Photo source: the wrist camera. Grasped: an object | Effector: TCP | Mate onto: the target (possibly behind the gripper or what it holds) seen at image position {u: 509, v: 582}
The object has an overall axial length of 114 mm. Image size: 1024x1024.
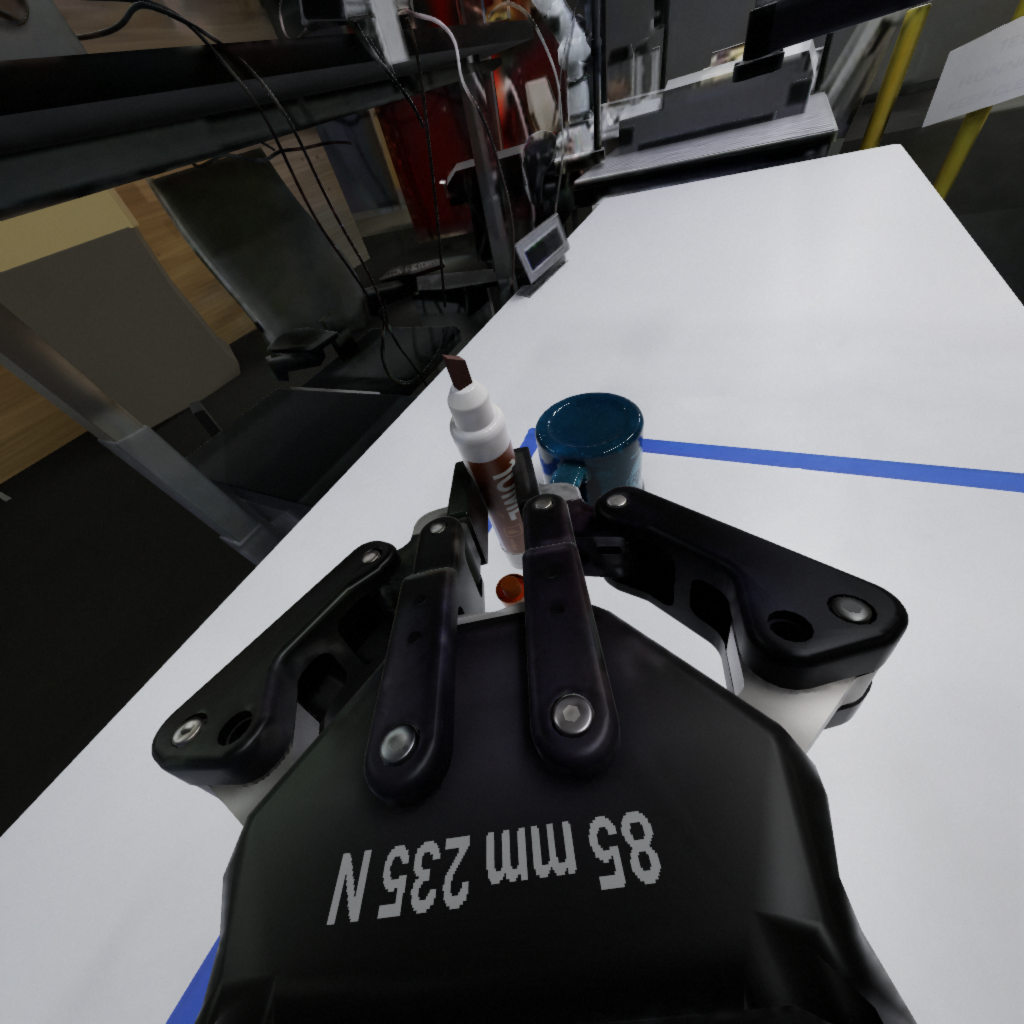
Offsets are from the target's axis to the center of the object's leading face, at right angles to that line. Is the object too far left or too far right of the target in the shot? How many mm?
Right, 13 mm

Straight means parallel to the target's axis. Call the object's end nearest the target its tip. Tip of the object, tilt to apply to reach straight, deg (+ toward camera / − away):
8.6°
